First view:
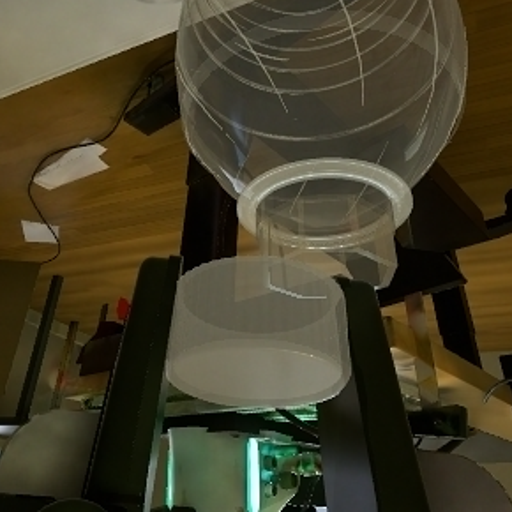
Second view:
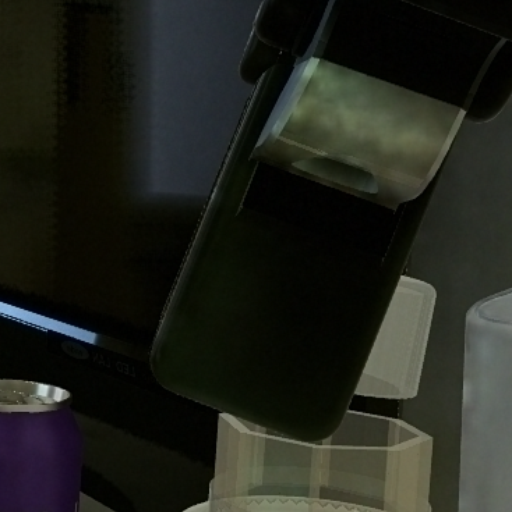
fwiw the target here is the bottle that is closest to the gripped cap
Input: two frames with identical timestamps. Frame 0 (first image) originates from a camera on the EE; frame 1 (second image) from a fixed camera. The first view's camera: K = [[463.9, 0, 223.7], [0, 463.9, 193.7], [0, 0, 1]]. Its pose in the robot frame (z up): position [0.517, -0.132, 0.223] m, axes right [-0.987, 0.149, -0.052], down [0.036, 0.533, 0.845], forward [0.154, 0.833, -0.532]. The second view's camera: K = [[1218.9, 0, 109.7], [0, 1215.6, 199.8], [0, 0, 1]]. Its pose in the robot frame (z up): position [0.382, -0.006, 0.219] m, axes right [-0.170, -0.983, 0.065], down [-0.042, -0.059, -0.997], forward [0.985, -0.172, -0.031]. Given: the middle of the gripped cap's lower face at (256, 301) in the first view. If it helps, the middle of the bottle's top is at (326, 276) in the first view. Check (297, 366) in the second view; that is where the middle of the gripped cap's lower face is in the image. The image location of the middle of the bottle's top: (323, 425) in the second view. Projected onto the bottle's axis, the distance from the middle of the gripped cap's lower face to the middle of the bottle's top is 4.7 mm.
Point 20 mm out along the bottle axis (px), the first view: (335, 401)
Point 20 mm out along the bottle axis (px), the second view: (336, 250)
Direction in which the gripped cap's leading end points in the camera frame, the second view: [-0.21, 0.98, 0.03]
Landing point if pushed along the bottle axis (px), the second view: (294, 404)
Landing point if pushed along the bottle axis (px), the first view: (257, 275)

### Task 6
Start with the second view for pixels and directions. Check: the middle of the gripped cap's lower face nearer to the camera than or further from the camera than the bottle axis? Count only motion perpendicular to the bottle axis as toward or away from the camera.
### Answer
Further

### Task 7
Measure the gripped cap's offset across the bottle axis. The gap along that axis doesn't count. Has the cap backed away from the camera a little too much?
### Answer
Yes

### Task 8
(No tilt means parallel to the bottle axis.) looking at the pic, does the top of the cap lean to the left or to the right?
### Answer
right

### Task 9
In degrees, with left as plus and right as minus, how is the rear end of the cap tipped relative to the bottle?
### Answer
-8°

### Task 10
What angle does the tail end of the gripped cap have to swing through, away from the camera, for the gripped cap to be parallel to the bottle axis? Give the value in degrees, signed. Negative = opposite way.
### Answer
-2

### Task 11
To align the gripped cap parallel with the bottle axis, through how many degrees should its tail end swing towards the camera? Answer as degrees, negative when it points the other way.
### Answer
+2

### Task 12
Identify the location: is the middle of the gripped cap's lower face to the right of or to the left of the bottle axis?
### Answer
Left

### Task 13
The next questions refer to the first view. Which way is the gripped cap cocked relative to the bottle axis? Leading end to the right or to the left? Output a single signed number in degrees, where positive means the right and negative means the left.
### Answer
-1
